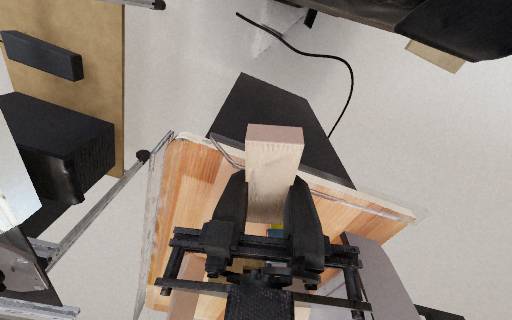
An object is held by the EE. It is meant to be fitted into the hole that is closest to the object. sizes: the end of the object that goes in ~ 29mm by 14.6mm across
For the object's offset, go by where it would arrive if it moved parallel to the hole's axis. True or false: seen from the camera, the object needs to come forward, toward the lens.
True
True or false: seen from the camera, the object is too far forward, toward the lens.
False
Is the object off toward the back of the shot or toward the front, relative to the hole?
Toward the back
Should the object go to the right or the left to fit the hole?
It should go to the left.
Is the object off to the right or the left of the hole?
It's off to the right.
